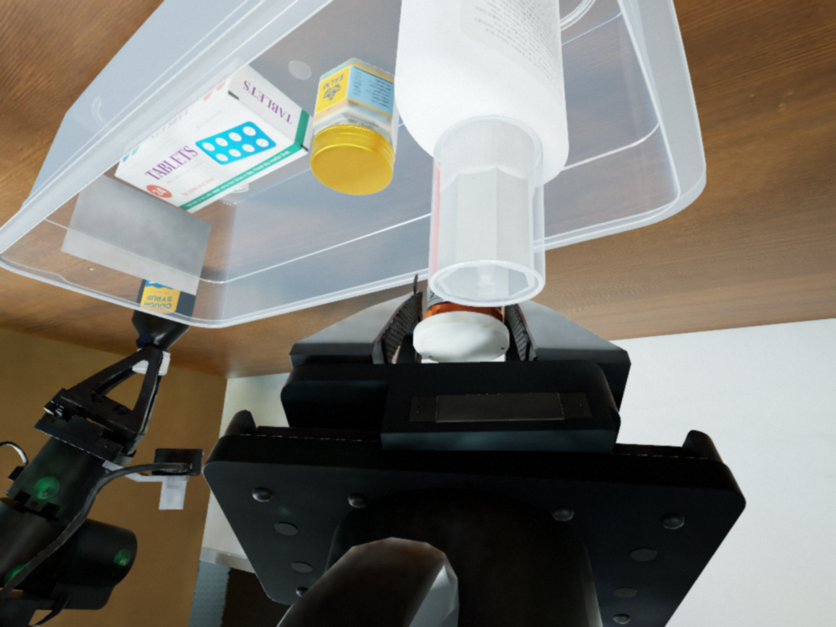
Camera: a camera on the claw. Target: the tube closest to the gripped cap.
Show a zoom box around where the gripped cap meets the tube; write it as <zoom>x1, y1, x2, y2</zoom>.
<zoom>400, 270, 550, 420</zoom>
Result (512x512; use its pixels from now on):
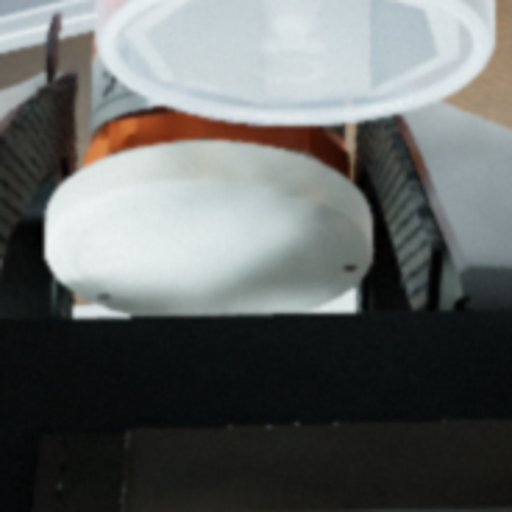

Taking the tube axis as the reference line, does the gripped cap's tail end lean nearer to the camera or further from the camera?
Nearer

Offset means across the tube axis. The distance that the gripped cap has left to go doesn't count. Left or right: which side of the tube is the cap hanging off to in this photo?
left

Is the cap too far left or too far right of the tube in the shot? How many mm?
Left, 0.7 mm

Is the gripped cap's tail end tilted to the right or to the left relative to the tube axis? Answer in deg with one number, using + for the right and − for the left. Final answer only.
1

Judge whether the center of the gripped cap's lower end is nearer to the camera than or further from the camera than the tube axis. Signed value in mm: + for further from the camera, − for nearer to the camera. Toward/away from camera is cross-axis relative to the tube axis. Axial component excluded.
-2.2

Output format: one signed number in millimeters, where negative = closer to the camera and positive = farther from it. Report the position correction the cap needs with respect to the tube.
2.2

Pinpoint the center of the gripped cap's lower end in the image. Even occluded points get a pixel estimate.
(207, 219)

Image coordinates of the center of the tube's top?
(214, 182)

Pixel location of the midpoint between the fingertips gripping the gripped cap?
(213, 108)

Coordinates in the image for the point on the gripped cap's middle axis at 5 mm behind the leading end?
(207, 262)

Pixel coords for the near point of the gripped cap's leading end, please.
(208, 137)

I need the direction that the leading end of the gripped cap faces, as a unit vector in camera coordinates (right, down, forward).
[0.05, -0.87, 0.49]

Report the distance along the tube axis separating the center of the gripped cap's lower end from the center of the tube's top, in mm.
4.8

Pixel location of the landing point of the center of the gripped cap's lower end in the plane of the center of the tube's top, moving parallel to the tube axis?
(208, 176)

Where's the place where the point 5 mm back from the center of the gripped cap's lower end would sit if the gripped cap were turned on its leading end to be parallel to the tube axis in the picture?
(206, 265)

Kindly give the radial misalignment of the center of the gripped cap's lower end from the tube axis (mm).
2.3
